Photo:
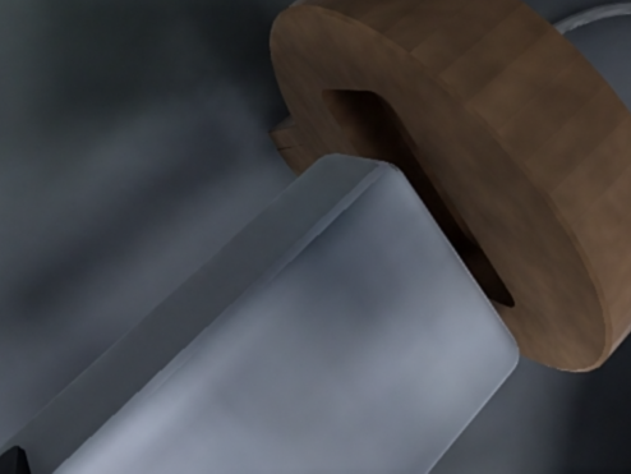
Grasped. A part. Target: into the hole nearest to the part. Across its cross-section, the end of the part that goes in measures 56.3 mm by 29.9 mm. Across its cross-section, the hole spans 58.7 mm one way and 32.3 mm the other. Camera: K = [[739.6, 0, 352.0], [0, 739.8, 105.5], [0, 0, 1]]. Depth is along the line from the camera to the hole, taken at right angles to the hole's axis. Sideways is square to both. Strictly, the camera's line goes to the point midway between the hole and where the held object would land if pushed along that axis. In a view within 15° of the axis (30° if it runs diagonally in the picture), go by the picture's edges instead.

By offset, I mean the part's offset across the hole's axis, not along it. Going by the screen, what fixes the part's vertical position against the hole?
Bring it higher
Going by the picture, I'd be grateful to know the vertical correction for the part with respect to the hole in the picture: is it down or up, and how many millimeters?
Up, 9.9 mm
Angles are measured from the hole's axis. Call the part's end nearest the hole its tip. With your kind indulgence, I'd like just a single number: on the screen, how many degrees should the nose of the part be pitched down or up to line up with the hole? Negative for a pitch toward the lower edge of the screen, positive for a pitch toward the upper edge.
-2°
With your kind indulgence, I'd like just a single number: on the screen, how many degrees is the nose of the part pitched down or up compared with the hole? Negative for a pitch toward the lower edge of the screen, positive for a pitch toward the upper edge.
+2°
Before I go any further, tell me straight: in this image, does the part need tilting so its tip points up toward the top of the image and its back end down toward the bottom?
No
